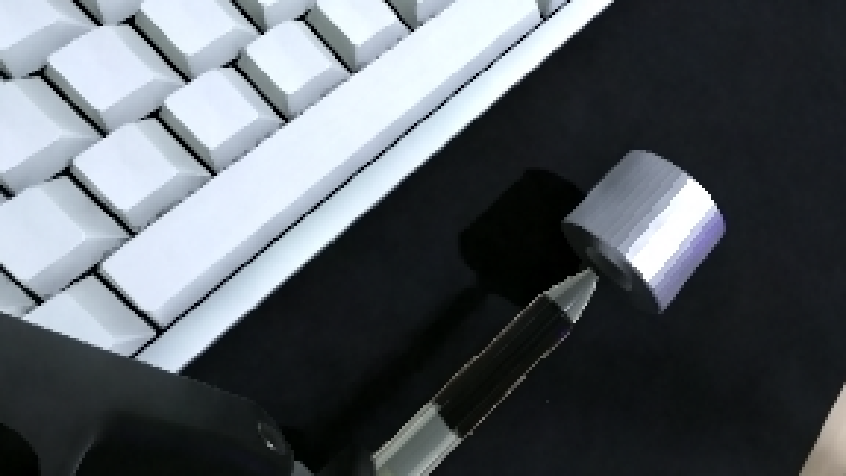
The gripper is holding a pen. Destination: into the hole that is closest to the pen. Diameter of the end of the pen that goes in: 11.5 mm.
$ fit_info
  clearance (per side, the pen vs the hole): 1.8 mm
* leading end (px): [598, 269]
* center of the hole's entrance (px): [608, 268]
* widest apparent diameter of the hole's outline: 62 px
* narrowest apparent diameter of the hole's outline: 14 px
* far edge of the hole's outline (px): [604, 273]
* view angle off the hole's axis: 77°
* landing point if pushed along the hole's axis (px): [603, 263]

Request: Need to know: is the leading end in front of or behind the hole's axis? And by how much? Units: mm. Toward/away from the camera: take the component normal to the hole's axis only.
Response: Hard to tell from this view: probably between 8.0 mm in front and 5.0 mm behind. I'd look again from closer, or from another side.
